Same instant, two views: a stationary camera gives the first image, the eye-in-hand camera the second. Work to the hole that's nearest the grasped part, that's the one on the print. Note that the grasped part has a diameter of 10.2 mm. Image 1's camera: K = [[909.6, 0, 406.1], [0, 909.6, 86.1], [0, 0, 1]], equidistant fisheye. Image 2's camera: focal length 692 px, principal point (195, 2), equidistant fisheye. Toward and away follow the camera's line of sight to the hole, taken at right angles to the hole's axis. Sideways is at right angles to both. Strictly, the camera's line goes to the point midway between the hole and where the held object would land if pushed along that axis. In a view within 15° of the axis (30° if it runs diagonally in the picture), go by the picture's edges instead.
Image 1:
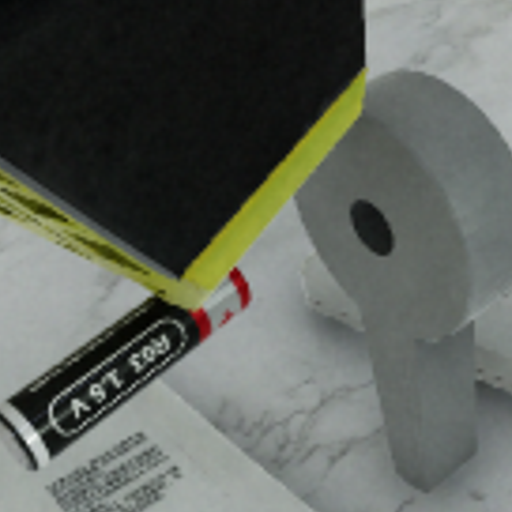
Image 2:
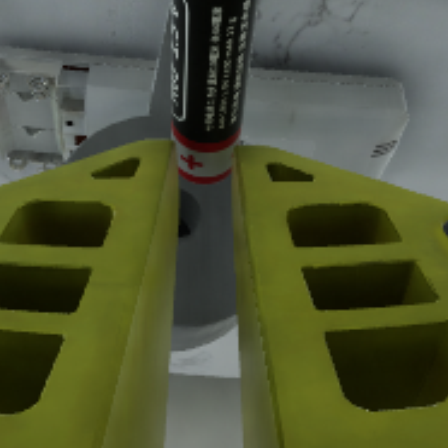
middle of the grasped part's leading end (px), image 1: (234, 276)
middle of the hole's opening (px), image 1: (371, 228)
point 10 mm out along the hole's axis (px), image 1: (328, 254)
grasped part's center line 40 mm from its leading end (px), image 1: (35, 425)
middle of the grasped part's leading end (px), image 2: (203, 161)
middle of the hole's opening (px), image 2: (173, 211)
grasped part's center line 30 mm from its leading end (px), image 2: (212, 27)
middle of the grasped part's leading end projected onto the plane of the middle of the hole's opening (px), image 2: (171, 239)
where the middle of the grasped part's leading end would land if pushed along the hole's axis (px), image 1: (366, 198)
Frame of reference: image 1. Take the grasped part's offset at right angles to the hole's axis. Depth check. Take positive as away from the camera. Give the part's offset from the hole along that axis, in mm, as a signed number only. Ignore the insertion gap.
-3.6
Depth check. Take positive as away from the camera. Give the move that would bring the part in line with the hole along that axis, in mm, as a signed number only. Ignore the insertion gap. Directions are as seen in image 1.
+3.6
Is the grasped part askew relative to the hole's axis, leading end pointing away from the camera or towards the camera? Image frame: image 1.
away
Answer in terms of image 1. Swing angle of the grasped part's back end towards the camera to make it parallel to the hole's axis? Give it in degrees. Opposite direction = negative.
-8
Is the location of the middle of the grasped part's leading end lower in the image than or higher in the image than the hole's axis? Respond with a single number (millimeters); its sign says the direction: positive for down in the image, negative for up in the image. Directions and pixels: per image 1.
-4.8
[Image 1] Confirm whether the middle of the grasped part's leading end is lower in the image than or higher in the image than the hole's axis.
higher
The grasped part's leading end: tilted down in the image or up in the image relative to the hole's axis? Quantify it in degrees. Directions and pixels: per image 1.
up, 6 degrees
